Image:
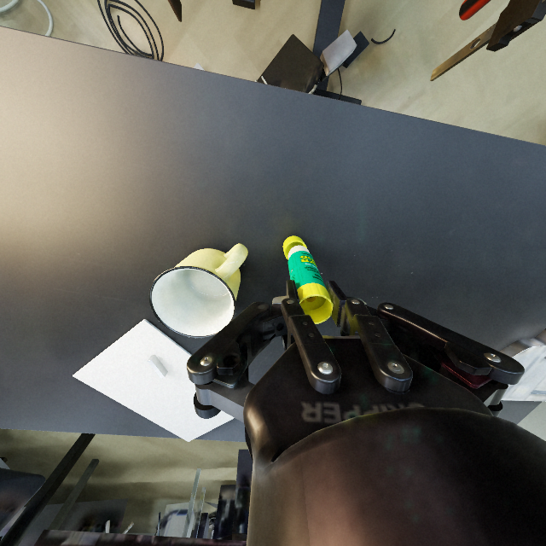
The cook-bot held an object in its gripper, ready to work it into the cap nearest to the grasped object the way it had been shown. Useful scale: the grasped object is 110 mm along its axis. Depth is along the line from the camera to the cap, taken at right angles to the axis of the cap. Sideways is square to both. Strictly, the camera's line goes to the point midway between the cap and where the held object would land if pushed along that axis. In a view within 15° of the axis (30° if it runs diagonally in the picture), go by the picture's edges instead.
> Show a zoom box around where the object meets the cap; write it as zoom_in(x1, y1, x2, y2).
zoom_in(230, 210, 330, 310)
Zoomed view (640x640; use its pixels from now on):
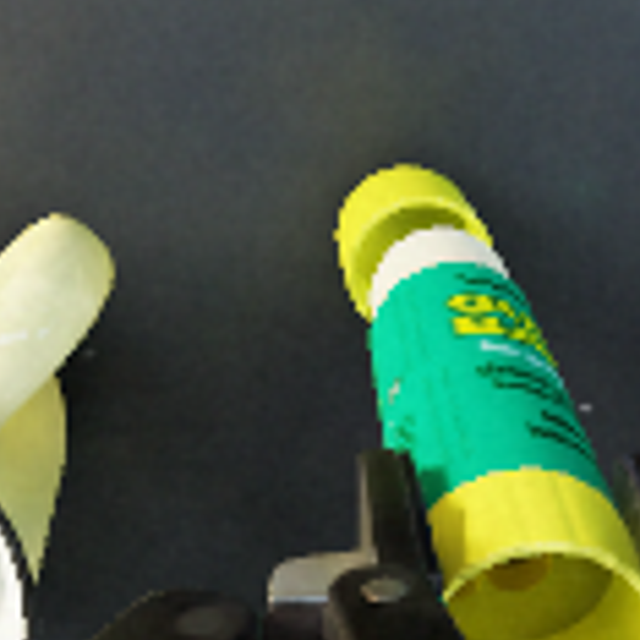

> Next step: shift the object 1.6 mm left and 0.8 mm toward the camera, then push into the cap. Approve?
No. Tilt the object's back end 4° right and 4° toward the camera, pivoting on its leading end. Then make that move, and slide it straight in.
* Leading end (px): (436, 285)
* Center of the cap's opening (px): (420, 269)
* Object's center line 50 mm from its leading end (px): (471, 405)
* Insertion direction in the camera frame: [-0.03, -0.41, 0.91]

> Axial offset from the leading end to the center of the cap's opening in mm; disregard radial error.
Can't tell exactly from this far: probably 6 to 33 mm. A closer look would help.
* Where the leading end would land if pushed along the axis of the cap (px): (429, 269)
